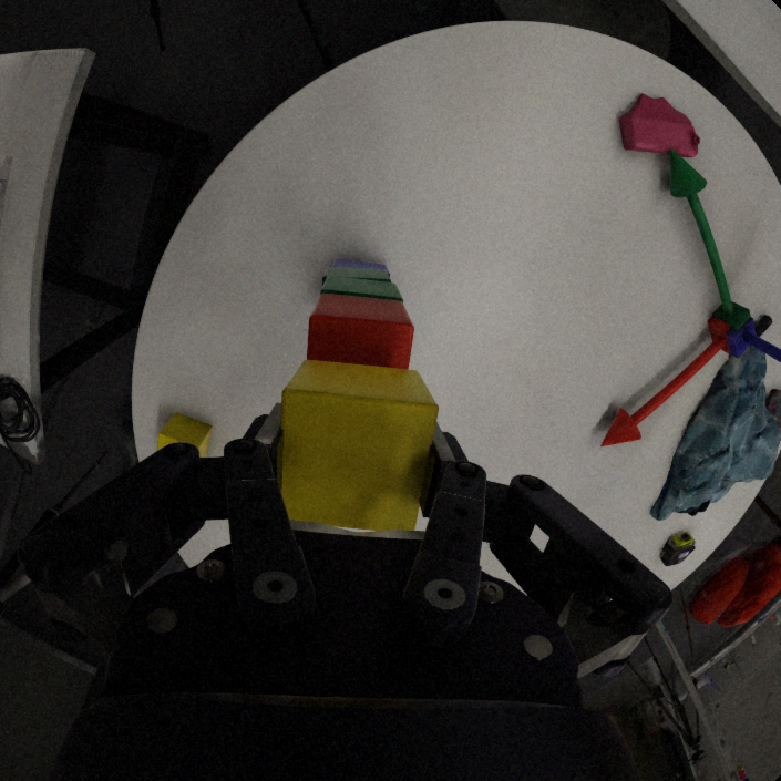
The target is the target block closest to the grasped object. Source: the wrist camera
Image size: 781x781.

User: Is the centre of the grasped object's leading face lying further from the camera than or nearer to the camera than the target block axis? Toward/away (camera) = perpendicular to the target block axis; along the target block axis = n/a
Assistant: further

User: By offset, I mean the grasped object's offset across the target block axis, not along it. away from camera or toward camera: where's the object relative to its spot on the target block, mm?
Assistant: away from camera, 13.6 mm

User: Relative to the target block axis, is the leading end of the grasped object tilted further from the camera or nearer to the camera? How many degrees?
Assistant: further, 10.4 deg

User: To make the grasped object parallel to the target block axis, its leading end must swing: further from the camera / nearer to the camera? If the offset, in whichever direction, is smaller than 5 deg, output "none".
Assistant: nearer

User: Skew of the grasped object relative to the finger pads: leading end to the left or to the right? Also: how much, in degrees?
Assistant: 0.0 deg

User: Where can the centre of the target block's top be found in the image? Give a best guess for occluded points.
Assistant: (357, 367)

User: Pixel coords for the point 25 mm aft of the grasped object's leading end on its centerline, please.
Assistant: (355, 441)

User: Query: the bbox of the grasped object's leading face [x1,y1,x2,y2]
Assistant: [296, 358, 419, 473]

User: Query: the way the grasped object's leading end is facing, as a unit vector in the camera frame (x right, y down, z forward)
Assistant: [0.00, -0.28, 0.96]

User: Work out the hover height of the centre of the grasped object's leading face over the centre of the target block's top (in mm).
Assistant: 25.7 mm
